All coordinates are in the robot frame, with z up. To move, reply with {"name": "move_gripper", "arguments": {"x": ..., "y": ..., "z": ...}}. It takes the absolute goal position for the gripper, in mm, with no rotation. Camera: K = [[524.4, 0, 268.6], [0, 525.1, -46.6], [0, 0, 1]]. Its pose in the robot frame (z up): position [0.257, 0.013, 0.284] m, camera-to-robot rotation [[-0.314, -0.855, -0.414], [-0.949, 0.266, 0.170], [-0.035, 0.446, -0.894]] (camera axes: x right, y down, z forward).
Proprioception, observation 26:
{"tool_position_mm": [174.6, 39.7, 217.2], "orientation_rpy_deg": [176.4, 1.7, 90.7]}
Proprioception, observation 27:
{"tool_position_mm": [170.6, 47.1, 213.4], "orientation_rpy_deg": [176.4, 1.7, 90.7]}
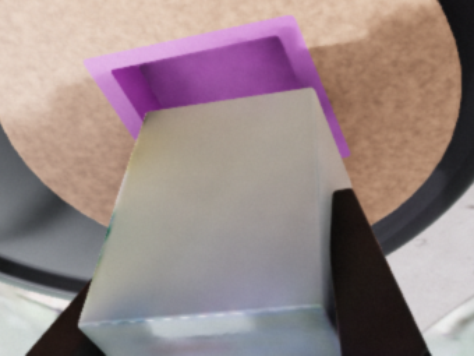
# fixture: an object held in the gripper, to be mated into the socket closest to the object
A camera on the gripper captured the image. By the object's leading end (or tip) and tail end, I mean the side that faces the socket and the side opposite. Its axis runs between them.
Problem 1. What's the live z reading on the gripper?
213.4 mm
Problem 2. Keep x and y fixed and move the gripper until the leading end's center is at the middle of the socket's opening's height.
{"name": "move_gripper", "arguments": {"x": 170.6, "y": 47.1, "z": 201.8}}
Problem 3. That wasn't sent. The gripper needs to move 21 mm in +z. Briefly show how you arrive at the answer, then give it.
Now at [170.6, 47.1, 213.4]
Move by [0.0, 0.0, 21.0]
x: 170.6 + 0.0 = 170.6
y: 47.1 + 0.0 = 47.1
z: 213.4 + 21.0 = 234.4
Answer: {"name": "move_gripper", "arguments": {"x": 170.6, "y": 47.1, "z": 234.4}}
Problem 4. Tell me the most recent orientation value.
[176.4, 1.7, 90.7]
